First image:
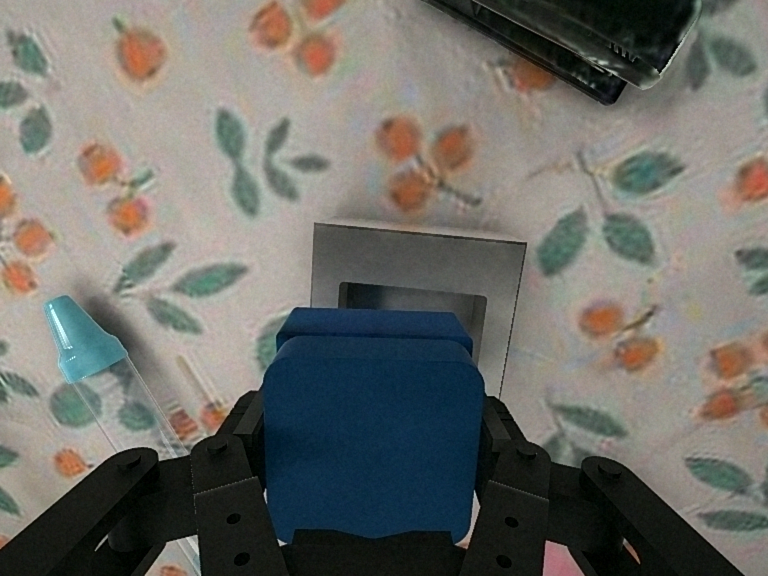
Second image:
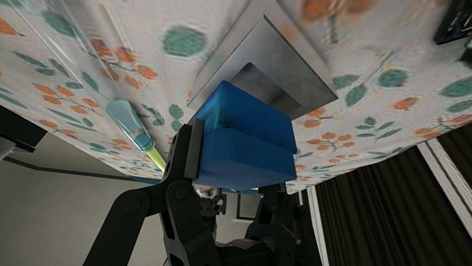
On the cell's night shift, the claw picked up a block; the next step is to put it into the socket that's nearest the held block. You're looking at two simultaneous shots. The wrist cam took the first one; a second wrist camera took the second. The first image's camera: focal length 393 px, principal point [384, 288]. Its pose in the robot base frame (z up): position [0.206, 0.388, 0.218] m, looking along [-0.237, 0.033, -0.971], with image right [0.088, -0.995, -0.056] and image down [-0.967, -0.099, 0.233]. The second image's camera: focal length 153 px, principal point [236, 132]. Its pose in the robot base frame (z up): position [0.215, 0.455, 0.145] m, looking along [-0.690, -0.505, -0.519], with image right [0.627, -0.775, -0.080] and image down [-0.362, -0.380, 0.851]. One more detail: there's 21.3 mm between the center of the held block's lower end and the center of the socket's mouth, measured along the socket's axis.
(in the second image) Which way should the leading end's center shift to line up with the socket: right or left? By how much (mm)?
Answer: Right, 13 mm
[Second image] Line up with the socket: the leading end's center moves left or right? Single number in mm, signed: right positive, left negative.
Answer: 13
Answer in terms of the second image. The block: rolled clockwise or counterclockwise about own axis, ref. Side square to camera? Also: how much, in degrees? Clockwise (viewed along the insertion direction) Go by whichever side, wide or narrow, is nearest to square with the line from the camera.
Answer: Clockwise, 35°
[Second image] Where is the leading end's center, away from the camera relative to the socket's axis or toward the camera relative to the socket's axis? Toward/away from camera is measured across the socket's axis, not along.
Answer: Toward
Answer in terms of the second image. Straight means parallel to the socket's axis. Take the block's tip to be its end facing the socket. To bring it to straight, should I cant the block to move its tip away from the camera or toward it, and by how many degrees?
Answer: Tip away from the camera, 2°
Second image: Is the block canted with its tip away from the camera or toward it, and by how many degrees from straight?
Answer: Tip toward the camera, 2°
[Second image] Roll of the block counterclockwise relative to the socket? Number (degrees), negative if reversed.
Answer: 3
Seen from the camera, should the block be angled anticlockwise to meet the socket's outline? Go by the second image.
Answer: No
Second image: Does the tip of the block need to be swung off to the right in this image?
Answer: Yes.
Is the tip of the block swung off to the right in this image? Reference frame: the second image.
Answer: No.
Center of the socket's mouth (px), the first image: [406, 356]
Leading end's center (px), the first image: [372, 382]
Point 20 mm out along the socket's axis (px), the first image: [406, 376]
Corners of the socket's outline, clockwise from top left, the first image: [339, 280], [488, 295], [468, 427], [331, 412]
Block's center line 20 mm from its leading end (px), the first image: [371, 407]
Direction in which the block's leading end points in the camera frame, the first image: [-0.02, -0.22, 0.97]
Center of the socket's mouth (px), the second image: [251, 106]
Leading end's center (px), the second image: [235, 120]
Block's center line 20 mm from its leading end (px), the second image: [235, 141]
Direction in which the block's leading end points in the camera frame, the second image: [0.01, -0.87, 0.49]
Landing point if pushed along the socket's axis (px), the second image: [237, 101]
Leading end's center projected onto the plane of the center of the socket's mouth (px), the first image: [376, 361]
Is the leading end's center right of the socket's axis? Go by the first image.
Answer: No
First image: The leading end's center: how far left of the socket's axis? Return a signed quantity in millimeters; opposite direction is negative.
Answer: 14
